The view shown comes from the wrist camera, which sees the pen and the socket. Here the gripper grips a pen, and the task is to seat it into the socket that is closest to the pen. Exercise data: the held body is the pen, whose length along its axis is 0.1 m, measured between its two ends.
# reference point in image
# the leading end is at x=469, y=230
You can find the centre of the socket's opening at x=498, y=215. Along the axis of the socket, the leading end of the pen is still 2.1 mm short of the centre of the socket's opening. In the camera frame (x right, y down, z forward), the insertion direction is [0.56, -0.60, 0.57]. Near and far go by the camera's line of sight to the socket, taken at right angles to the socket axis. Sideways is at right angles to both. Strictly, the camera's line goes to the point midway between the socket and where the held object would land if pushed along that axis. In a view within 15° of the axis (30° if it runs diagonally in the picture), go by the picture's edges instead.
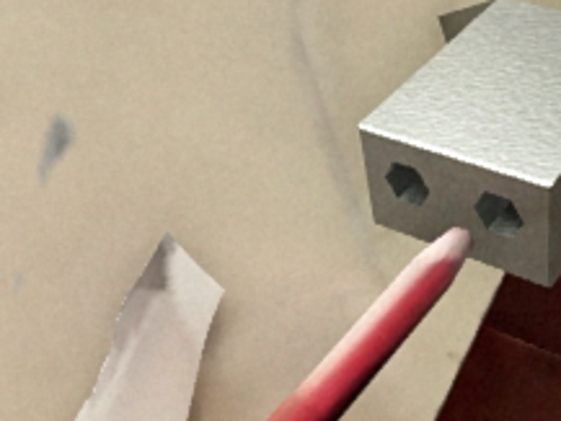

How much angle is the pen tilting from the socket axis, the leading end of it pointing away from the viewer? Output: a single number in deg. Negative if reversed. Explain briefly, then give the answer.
Leading end at x=469, y=230
50 mm back along its center line: x=312, y=412
If it were straight, that would be at x=311, y=412
The difference has a component of 1.1 px toward the viewer
At about 2.57 px/mm, that's 1.1 / 2.57 = 0.4 mm
Its back end leans asin(0.4 / 50) = 0° that way
Final answer: 0
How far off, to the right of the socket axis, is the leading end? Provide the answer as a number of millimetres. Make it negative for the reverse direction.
-2.3
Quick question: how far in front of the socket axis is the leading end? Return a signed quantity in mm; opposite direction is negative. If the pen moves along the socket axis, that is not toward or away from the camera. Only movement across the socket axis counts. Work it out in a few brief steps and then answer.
Leading end at x=469, y=230, socket at x=498, y=215
Gap along the axis ≈ 2.1 mm
Pushed straight in, it lands at x=474, y=224
Its miss has a component of 22.1 px away from the viewer
Scale that way ≈ 3.37 px/mm
Offset = 22.1 / 3.37 = 6.6 mm
Final answer: -6.6
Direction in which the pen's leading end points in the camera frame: [0.56, -0.59, 0.58]
